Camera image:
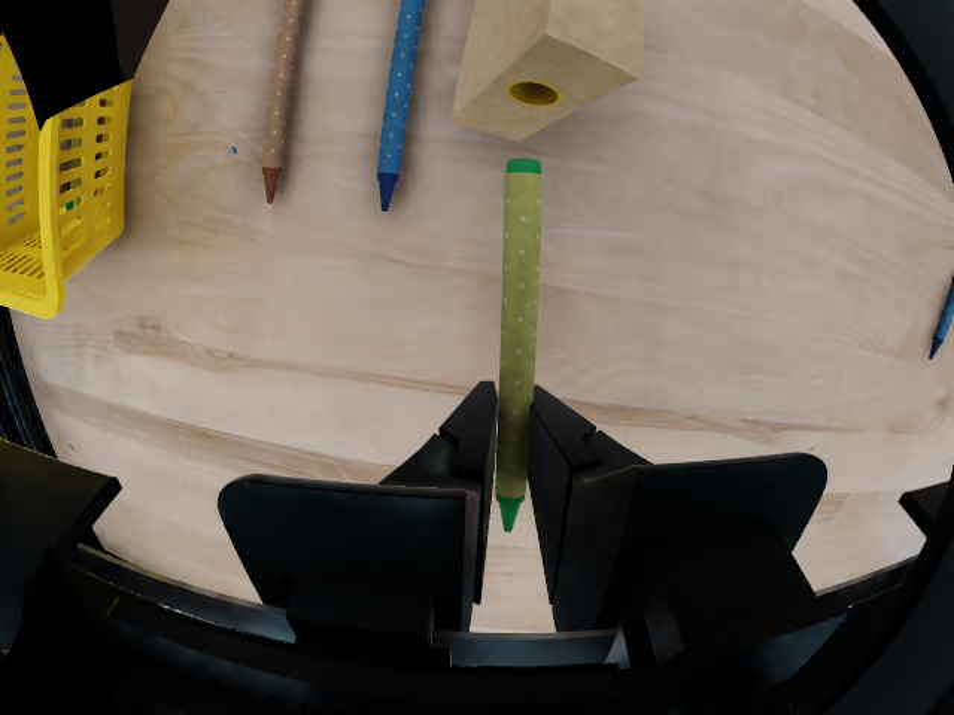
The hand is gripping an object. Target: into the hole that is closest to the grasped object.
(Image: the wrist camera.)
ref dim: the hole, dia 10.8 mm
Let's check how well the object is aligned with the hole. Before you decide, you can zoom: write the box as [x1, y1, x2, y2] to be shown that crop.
[400, 10, 660, 270]
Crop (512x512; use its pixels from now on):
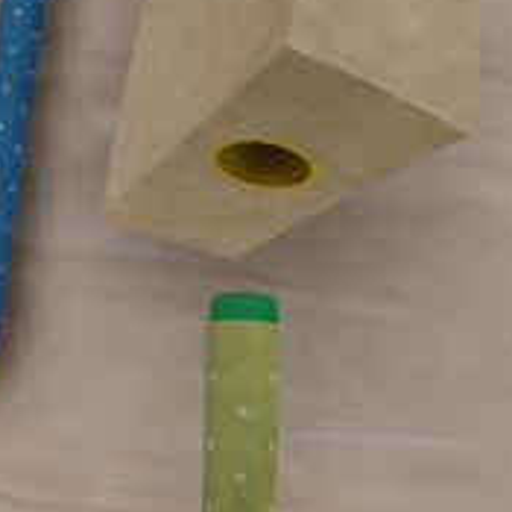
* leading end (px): (243, 297)
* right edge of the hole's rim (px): (311, 173)
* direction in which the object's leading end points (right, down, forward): [0.02, -0.96, -0.29]
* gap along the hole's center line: 16.5 mm
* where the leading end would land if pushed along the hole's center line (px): (263, 165)
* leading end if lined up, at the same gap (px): (243, 297)
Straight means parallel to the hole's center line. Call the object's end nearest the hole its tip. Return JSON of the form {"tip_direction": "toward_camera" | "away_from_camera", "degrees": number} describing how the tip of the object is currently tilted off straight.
{"tip_direction": "toward_camera", "degrees": 9.7}
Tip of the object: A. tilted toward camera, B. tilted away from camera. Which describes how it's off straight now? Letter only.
A
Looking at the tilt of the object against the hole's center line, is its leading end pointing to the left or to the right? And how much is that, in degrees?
left, 7.4 degrees
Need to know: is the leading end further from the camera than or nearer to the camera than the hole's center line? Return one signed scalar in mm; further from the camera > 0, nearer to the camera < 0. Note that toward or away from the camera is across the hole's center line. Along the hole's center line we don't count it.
0.1
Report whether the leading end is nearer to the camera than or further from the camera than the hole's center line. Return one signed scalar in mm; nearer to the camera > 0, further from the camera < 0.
-0.1
